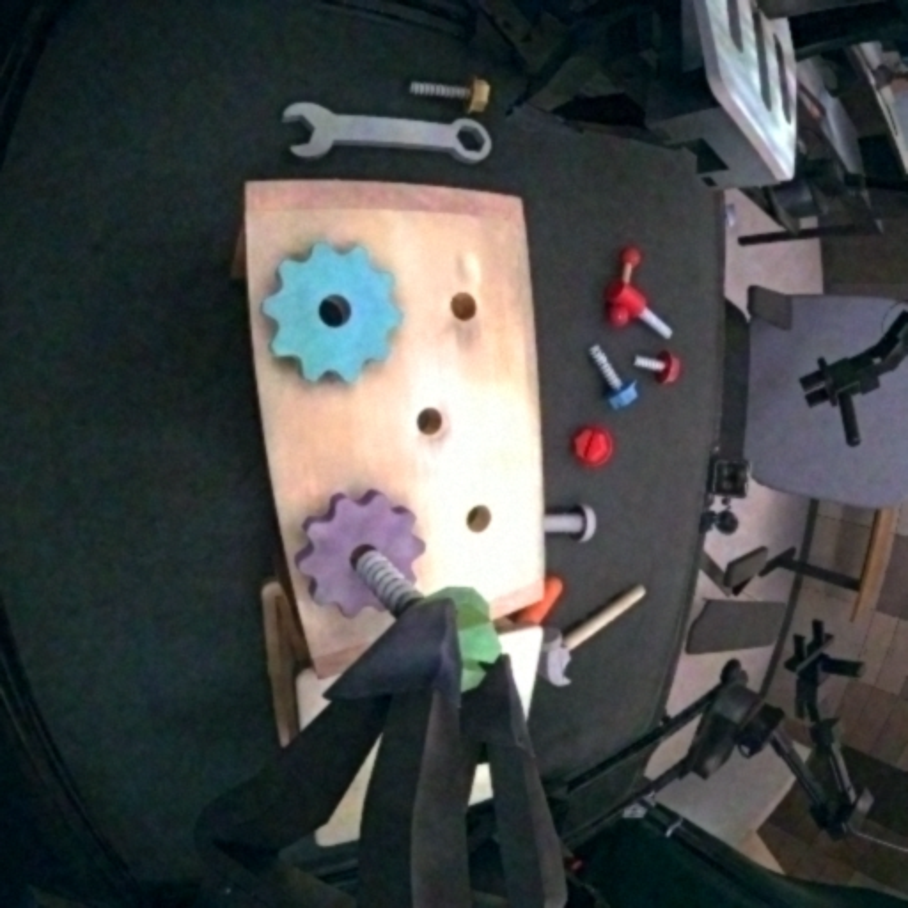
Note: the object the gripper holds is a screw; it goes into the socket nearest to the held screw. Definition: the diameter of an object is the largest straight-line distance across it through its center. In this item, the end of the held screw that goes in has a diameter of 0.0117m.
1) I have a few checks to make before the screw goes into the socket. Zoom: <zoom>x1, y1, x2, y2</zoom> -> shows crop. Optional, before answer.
<zoom>300, 480, 480, 660</zoom>
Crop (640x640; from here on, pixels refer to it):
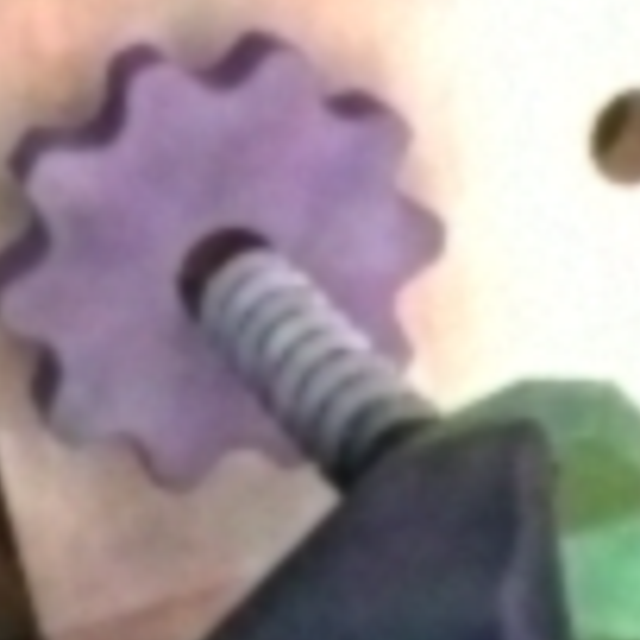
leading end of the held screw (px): (244, 291)
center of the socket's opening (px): (229, 279)
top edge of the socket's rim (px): (226, 228)
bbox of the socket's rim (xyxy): [178, 229, 280, 330]
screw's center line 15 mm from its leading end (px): (312, 367)
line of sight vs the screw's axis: 39°
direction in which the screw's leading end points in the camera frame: [-0.57, -0.29, 0.77]
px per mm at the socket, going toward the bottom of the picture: 8.4
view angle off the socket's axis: 28°
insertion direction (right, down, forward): [-0.49, -0.15, 0.86]
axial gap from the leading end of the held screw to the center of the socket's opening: 16.7 mm
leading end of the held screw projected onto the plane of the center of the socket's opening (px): (194, 237)
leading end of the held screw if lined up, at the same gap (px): (281, 336)
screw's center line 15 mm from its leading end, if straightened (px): (297, 348)
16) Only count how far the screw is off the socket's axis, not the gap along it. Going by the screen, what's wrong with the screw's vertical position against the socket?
It's high
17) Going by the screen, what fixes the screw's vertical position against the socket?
Bring it lower
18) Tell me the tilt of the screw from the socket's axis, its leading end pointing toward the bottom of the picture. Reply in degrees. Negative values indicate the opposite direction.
-9
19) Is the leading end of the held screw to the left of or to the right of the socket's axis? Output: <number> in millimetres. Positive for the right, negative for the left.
-3.8
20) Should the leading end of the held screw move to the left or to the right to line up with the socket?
right
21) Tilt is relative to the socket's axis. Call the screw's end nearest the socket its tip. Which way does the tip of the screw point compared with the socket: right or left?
Left
